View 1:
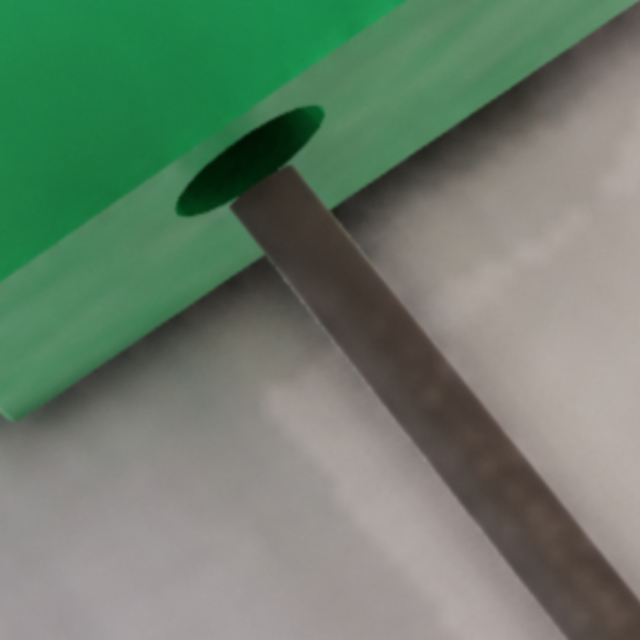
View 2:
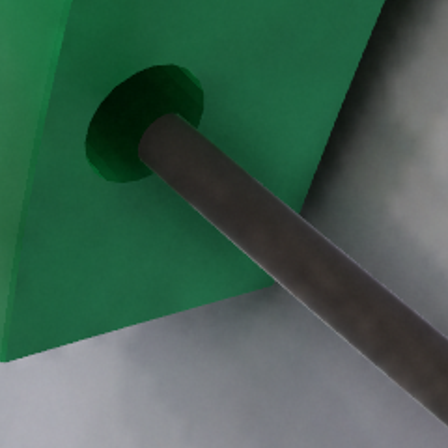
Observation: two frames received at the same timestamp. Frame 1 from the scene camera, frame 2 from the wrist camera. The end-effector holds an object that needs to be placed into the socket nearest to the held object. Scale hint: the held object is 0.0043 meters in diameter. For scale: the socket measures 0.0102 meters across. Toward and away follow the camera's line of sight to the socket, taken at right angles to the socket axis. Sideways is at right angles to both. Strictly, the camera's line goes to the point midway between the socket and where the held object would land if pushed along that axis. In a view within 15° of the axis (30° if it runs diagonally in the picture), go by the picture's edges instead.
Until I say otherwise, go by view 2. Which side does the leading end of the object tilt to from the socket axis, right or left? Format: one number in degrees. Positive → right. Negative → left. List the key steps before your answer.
Leading end at [161, 138]
20 mm back along its center line: [353, 303]
If it were straight, that would be at [326, 312]
The difference has a component of 26.2 px right
At about 15.57 px/mm, that's 26.2 / 15.57 = 1.7 mm
Its back end leans asin(1.7 / 20) = 5° that way, so its leading end points left
=> -5

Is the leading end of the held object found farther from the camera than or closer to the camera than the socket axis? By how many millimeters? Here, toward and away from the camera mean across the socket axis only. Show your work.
View 2: leading end at [161, 138], socket at [146, 125]
View 1: leading end at [260, 186], socket at [249, 162]
Let g be the gap along the axis, d the offset away from view 2's camera, and s the offset to the right in view 2
s ≈ 0.2 mm
In view 2 it looks 1.5 mm out along the axis: 0.74 g + 0.68 d = 1.5
In view 1 it looks -0.4 mm across the axis (right is positive): -0.73 d + 0.68 s = -0.4
Solving: g = 1.4 mm, d = 0.7 mm
=> 0.7 mm farther

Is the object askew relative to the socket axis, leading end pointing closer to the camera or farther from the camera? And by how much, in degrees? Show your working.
If it were straight, the object would be seen about 49° from end-on
It's seen about 55° from end-on
Its back end leans 55 - 49 = 6° farther from the camera, so its leading end points closer to the camera
=> 6 degrees closer
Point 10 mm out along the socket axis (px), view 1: [360, 296]
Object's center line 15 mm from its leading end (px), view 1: [428, 398]
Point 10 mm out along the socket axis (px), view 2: [219, 203]
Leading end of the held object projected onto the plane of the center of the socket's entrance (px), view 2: [151, 128]
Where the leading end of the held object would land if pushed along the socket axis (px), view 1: [245, 168]

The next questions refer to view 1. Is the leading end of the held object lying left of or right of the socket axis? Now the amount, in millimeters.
0.4 mm left
